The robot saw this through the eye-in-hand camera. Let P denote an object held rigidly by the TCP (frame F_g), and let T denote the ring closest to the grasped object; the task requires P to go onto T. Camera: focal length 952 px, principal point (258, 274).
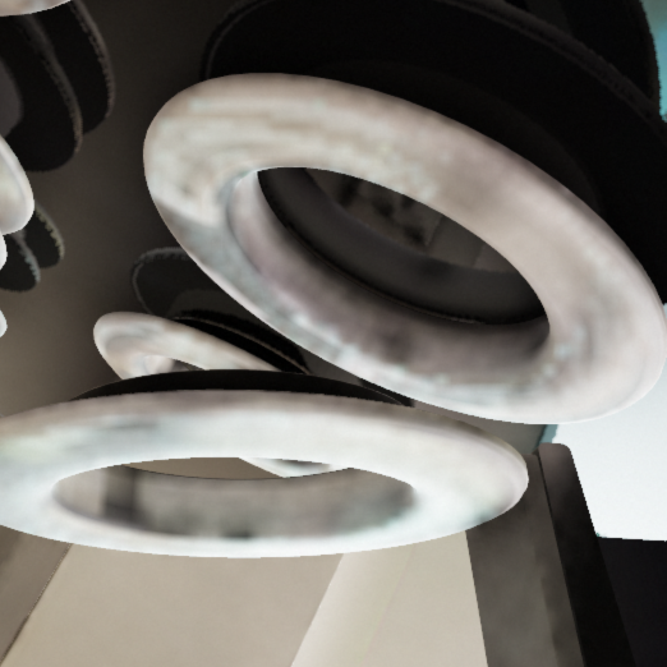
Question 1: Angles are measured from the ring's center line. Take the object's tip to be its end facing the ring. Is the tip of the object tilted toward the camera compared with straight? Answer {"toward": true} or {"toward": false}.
{"toward": false}
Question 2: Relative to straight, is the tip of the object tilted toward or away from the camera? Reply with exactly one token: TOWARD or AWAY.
AWAY
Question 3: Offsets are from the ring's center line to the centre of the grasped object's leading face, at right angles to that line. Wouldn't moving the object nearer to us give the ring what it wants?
Yes
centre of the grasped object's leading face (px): (236, 433)
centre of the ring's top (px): (374, 290)
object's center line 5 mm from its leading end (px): (235, 475)
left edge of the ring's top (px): (141, 169)
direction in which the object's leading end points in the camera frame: [0.01, -0.89, 0.45]
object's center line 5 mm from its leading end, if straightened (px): (216, 470)
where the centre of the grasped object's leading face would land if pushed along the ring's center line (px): (314, 288)
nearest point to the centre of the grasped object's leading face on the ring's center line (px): (295, 446)
